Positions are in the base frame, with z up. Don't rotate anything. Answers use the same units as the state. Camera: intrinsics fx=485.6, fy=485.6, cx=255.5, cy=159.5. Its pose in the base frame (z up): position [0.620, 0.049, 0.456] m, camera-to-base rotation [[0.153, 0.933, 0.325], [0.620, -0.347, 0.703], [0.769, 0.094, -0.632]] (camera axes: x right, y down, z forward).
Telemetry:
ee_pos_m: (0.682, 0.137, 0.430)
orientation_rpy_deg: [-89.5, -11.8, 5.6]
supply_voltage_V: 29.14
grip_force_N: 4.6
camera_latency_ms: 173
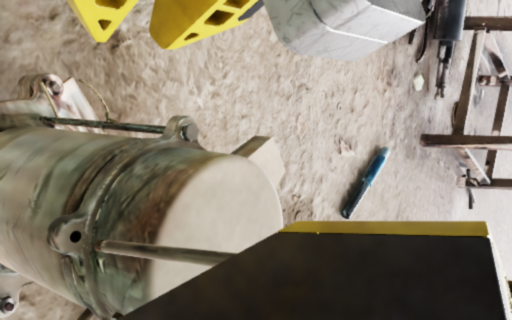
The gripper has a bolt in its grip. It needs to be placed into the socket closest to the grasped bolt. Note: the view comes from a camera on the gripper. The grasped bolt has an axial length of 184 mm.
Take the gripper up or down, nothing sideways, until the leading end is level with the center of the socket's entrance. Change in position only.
(0.000, 0.000, -0.022)

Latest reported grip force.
4.6 N

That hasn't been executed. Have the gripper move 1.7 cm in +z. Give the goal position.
(0.682, 0.137, 0.447)
